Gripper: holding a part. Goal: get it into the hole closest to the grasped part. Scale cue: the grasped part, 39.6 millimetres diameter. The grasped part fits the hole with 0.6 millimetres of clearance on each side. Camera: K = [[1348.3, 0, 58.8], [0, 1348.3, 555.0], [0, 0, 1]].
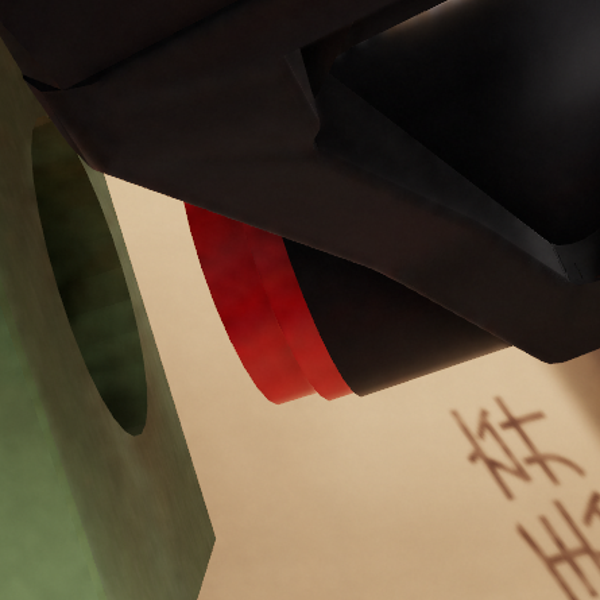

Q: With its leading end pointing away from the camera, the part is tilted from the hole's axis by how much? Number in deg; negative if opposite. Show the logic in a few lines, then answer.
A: If it were straight, the part would be seen about 84° from end-on
It's seen about 78° from end-on
Its rear end leans 84 - 78 = 6° toward the camera, so its leading end points away from the camera
So: 6

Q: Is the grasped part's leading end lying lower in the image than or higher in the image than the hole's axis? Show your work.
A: Leading end at (236, 272), hole at (94, 278)
Gap along the axis ≈ 16.6 mm
Pushed straight in, it lands at (111, 310)
Its miss has a component of 36.0 px down in the image
Scale that way ≈ 8.03 px/mm
Offset = 36.0 / 8.03 = 4.5 mm
So: lower

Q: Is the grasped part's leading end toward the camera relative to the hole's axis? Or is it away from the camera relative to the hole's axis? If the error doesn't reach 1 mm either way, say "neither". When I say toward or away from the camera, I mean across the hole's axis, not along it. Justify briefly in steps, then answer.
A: Leading end at (236, 272), hole at (94, 278)
Gap along the axis ≈ 16.6 mm
Pushed straight in, it lands at (111, 310)
Its miss has a component of 7.3 px away from the camera
Scale that way ≈ 1.6 px/mm
Offset = 7.3 / 1.6 = 4.6 mm
So: away

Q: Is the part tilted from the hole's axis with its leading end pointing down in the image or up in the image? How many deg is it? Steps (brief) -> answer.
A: Leading end at (236, 272)
30 mm back along its center line: (476, 179)
If it were straight, that would be at (480, 196)
The difference has a component of 17.6 px up in the image
At about 8.65 px/mm, that's 17.6 / 8.65 = 2.0 mm
Its rear end leans asin(2.0 / 30) = 4° that way, so its leading end points down in the image
So: down, 4°

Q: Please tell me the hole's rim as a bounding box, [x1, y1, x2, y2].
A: [32, 115, 147, 435]

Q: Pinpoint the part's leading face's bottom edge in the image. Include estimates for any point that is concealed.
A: (282, 403)

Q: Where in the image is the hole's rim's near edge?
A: (57, 287)

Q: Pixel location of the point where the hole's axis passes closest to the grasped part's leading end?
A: (222, 237)
